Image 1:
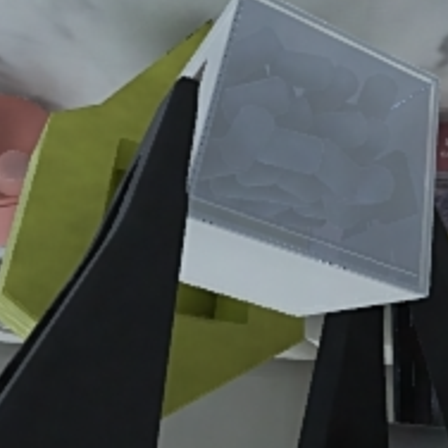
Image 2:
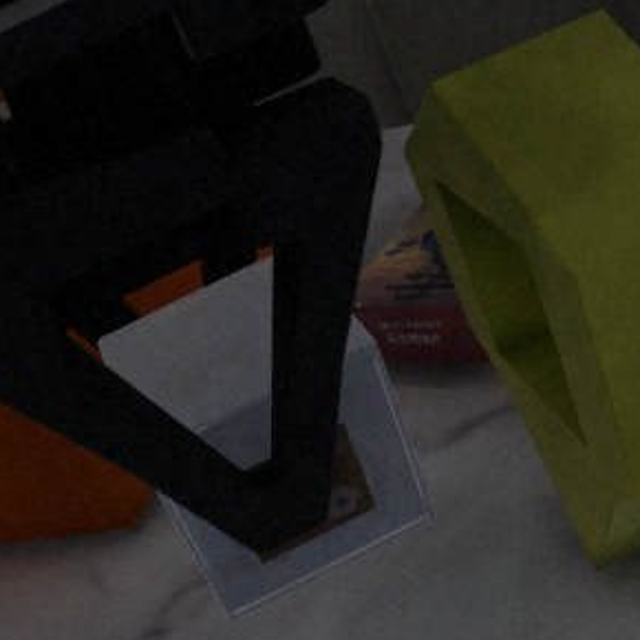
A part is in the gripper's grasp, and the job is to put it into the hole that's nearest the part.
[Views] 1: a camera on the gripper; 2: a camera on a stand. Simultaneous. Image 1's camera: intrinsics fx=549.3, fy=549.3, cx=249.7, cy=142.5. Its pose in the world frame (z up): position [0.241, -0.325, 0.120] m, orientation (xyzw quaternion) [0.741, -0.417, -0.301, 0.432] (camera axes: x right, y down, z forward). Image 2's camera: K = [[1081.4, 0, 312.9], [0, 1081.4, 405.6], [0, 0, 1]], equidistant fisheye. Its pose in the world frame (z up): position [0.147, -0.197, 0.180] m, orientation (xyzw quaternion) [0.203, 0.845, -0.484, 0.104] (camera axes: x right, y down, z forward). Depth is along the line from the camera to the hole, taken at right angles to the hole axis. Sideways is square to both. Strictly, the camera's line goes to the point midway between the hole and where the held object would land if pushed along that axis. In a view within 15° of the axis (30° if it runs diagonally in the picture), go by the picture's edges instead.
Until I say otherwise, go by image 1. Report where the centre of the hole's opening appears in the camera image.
[183, 230]
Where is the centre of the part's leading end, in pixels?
[232, 199]
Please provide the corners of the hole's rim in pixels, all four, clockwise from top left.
[119, 137], [259, 176], [247, 325], [85, 298]
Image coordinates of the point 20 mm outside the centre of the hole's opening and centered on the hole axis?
[213, 211]
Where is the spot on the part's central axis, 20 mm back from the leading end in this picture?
[271, 174]
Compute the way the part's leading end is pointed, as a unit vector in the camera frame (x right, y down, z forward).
[-0.41, 0.34, 0.85]
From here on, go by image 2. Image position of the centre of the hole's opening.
[509, 307]
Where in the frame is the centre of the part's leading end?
[365, 378]
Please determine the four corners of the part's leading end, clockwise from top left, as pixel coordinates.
[294, 242], [378, 341], [438, 520], [356, 405]
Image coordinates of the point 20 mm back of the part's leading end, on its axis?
[271, 424]
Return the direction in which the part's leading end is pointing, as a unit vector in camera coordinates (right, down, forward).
[0.89, -0.44, 0.09]
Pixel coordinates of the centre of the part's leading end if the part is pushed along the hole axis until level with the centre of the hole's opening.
[509, 306]
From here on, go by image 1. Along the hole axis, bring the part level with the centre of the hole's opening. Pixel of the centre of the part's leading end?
[182, 230]
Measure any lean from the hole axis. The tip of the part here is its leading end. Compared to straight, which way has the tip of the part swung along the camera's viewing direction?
Away from the camera
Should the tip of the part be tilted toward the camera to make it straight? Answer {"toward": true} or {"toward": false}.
{"toward": true}
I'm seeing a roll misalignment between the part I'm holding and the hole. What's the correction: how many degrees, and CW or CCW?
6.4° CCW
